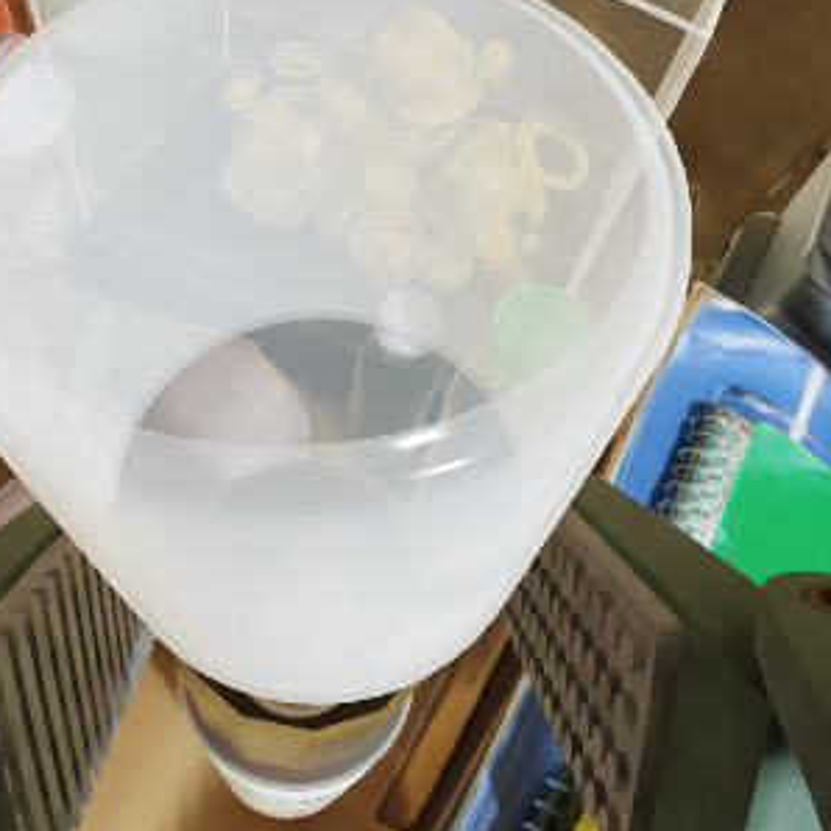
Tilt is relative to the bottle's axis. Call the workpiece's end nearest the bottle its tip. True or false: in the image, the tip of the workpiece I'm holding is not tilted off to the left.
True
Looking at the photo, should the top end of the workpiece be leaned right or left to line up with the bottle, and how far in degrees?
Right, 4.2°
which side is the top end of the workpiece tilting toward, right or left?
left
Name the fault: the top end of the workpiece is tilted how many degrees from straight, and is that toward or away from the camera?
2.2 degrees toward the camera
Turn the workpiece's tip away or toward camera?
toward
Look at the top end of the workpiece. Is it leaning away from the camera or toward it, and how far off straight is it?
Toward the camera, 2.2 degrees
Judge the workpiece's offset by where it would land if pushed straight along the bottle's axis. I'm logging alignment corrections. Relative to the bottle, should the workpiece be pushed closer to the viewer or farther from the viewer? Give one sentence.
It should be pushed closer to the viewer.
